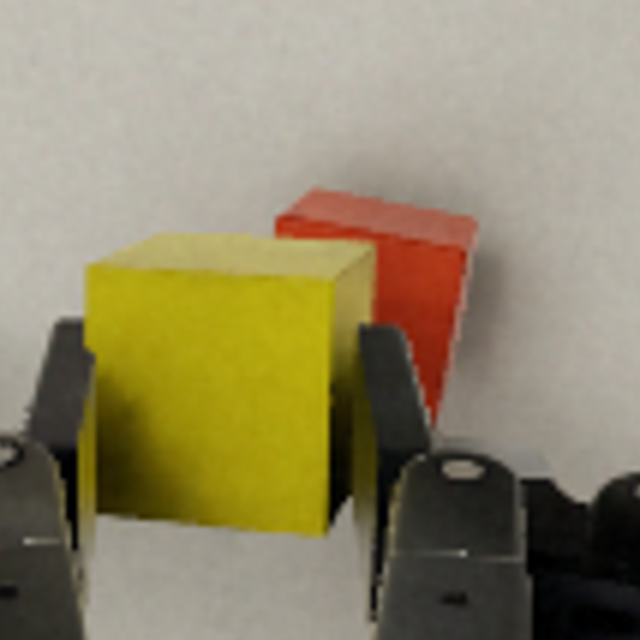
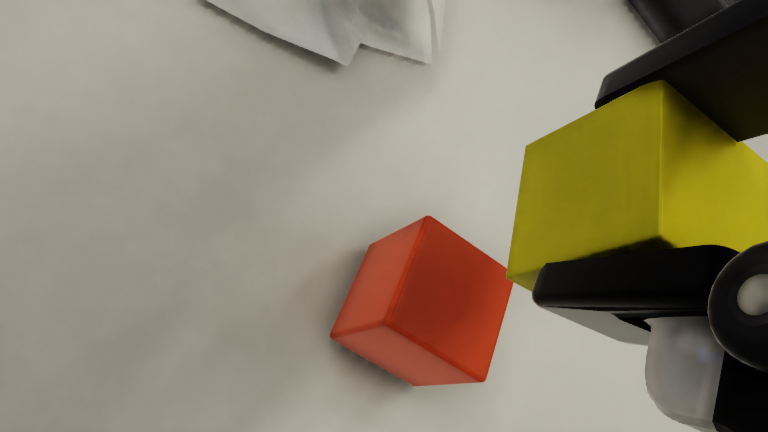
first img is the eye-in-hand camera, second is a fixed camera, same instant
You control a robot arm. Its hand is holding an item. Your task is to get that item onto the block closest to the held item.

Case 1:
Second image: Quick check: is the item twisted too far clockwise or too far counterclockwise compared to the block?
counterclockwise

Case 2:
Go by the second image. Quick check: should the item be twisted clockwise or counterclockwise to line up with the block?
clockwise

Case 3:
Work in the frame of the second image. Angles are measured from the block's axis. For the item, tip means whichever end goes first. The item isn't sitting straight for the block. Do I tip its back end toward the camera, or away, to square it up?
Toward

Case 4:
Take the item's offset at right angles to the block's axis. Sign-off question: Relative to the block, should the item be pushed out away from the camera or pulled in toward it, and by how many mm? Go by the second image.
In toward the camera, 7.0 mm

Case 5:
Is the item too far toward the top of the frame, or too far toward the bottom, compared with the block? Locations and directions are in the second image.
Too far toward the top

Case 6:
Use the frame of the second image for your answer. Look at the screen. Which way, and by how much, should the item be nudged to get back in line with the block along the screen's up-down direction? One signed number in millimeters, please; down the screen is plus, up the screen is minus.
+4.1 mm
